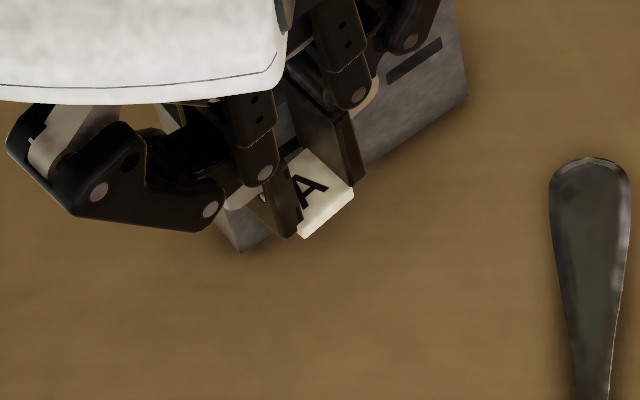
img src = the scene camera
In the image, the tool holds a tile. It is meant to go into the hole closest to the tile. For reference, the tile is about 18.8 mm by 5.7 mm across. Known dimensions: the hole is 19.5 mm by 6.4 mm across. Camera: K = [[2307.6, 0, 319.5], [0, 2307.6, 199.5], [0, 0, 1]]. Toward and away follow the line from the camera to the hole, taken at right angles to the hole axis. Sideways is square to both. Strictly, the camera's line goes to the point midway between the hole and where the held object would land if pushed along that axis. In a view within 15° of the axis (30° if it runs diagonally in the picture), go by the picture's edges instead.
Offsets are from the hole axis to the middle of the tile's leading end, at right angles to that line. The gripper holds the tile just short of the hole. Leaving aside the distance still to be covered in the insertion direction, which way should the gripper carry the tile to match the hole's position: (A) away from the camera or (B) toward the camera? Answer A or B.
A
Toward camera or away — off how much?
4 mm toward the camera.
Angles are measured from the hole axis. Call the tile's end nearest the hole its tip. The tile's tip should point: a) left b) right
b
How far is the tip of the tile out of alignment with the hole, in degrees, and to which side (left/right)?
6 degrees, left
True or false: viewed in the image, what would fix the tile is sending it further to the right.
True
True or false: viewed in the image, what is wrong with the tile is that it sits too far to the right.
False
